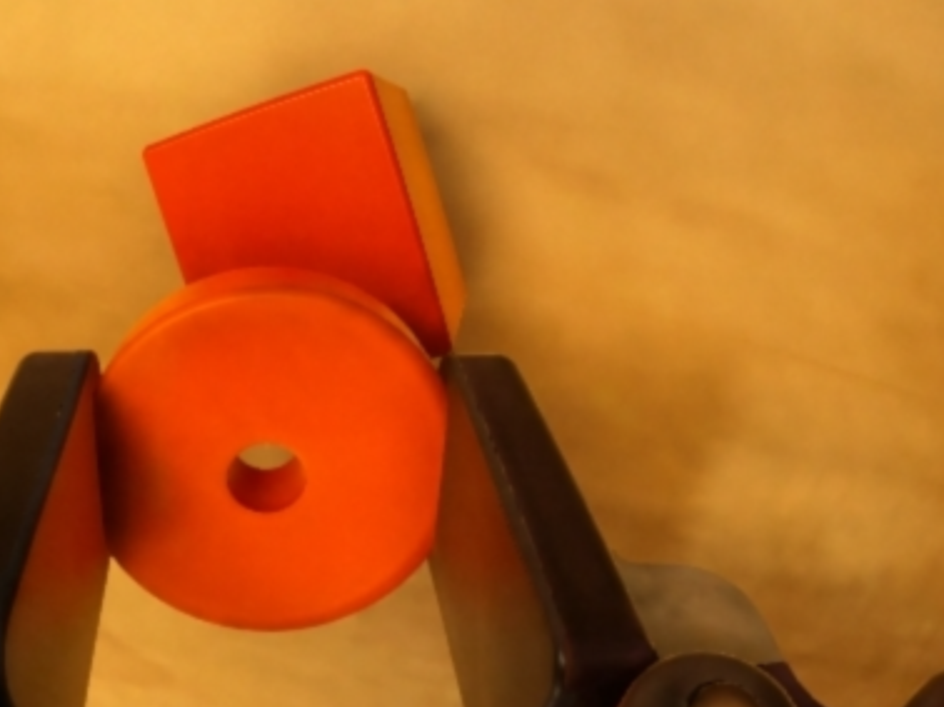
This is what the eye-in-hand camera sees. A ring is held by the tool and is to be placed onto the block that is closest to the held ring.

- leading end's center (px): [270, 437]
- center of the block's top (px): [291, 247]
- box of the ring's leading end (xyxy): [97, 264, 442, 582]
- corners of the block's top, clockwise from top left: [134, 149], [367, 64], [455, 357], [225, 411]
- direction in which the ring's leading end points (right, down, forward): [-0.04, -0.38, 0.92]
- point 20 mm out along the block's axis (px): [232, 280]
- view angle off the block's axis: 17.0°
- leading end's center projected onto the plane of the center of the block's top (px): [292, 407]
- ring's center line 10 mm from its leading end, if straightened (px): [240, 476]

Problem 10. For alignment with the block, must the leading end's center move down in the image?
no

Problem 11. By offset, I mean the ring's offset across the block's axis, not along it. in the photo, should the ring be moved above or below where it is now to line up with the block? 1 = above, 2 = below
1
